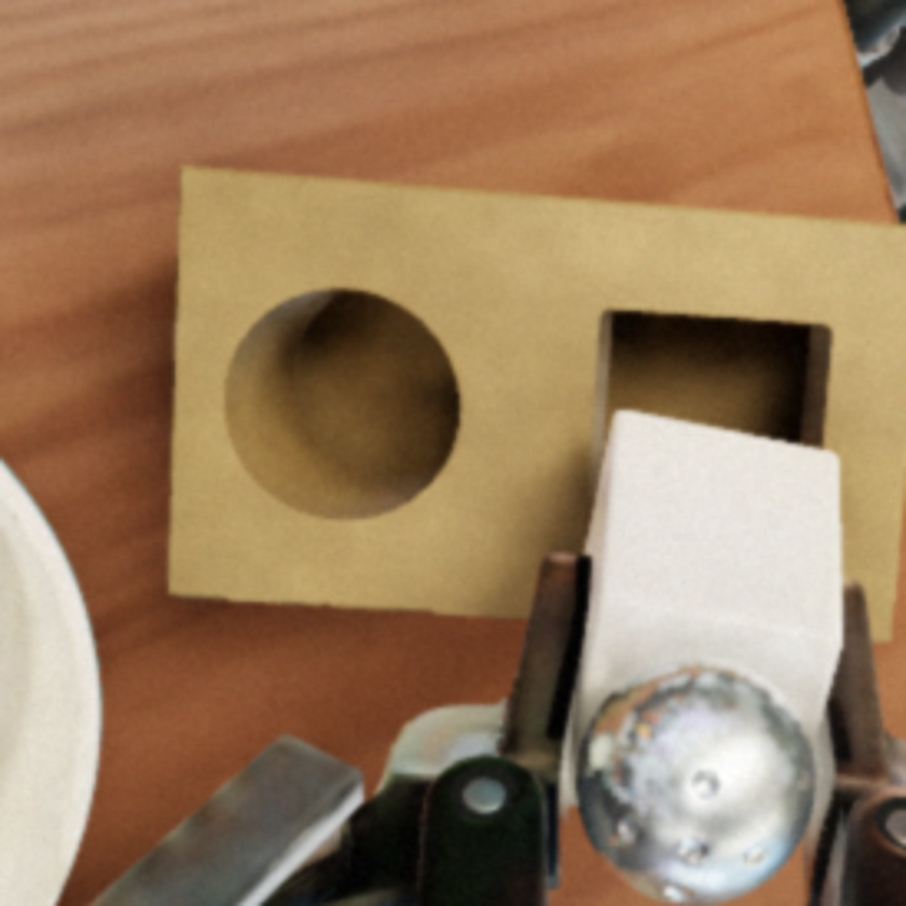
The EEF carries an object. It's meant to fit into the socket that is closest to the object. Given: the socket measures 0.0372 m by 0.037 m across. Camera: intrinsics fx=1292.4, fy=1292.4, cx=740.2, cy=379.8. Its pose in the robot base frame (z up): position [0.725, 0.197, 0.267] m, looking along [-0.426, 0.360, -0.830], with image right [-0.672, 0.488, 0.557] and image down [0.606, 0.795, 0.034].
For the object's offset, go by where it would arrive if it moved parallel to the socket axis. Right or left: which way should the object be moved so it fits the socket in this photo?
right
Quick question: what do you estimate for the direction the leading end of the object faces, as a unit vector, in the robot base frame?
[-0.57, 0.11, -0.81]
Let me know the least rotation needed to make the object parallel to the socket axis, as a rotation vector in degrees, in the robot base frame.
[6, -6, -5]
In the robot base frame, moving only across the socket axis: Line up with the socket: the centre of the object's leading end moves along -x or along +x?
-x
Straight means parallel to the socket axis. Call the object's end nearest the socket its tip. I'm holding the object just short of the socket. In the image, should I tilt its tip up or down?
Down
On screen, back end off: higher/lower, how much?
Lower, 10°
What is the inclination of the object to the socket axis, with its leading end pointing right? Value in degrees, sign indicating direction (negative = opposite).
1
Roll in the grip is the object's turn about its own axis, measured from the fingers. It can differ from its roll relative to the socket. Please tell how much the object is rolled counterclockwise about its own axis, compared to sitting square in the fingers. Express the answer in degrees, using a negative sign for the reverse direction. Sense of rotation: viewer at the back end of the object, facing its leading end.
-7
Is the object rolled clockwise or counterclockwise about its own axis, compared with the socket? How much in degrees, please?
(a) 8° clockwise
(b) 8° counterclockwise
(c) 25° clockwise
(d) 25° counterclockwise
a
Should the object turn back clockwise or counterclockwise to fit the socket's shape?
counterclockwise
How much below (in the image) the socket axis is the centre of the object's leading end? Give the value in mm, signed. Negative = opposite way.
15.5
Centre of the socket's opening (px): (708, 432)
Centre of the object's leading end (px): (703, 532)
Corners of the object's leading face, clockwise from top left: (615, 404), (839, 451), (787, 652), (572, 610)
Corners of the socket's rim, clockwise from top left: (600, 307), (833, 325), (813, 553), (584, 537)
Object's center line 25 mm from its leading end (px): (701, 603)
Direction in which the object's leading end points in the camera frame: [-0.02, -0.28, 0.96]
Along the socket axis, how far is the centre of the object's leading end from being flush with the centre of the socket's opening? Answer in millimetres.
Can't tell exactly when looking along the axis: probably 0 to 20 mm. A side view would help.
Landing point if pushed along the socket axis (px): (703, 527)
